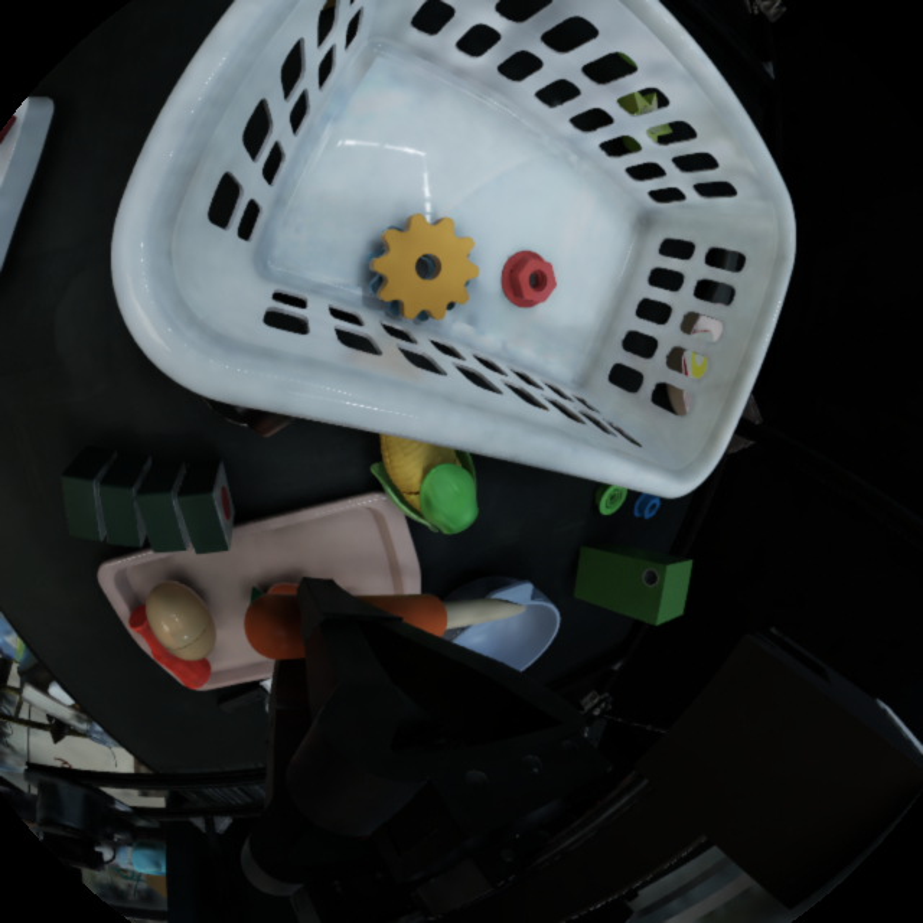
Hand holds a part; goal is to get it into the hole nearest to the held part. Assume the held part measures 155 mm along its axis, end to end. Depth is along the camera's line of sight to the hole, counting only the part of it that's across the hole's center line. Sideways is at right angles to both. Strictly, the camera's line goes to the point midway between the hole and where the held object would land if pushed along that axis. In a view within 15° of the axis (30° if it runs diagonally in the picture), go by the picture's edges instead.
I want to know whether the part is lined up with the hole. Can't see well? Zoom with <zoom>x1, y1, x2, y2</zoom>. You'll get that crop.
<zoom>440, 450, 780, 790</zoom>
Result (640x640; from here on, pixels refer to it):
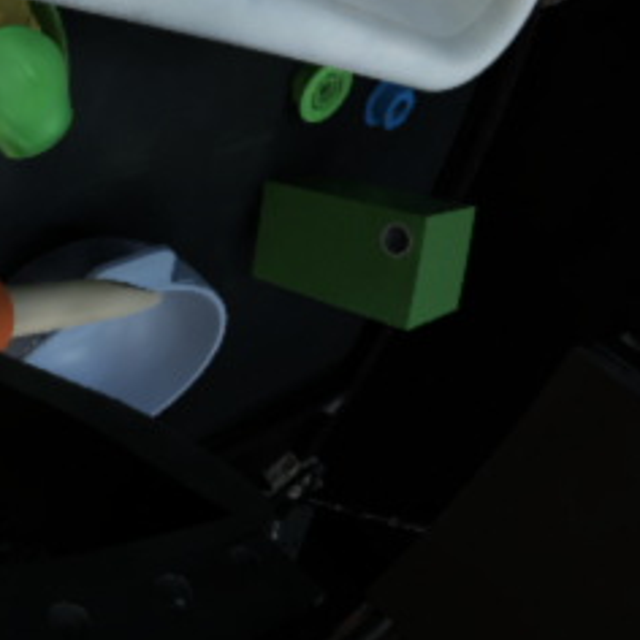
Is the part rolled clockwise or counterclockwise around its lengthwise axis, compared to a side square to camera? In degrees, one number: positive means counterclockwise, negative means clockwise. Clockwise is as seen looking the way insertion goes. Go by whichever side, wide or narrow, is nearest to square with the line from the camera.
-26
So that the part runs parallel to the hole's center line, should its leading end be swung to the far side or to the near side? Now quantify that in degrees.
Near side, 23 degrees
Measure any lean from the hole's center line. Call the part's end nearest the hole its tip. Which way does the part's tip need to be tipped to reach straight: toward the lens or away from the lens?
Toward the lens, by 23°.
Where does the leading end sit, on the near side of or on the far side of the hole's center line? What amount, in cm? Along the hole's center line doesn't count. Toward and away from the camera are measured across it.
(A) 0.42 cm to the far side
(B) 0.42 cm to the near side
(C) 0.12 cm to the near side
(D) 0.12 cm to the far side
B
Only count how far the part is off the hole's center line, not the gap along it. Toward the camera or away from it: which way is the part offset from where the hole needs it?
Toward
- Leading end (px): (143,292)
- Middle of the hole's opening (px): (395,240)
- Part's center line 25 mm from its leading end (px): (100,299)
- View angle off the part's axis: 29 degrees
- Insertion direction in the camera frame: [0.85, 0.10, 0.51]
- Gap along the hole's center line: 15.21 cm
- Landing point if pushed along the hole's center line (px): (404,241)
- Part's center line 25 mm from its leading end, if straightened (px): (75,301)
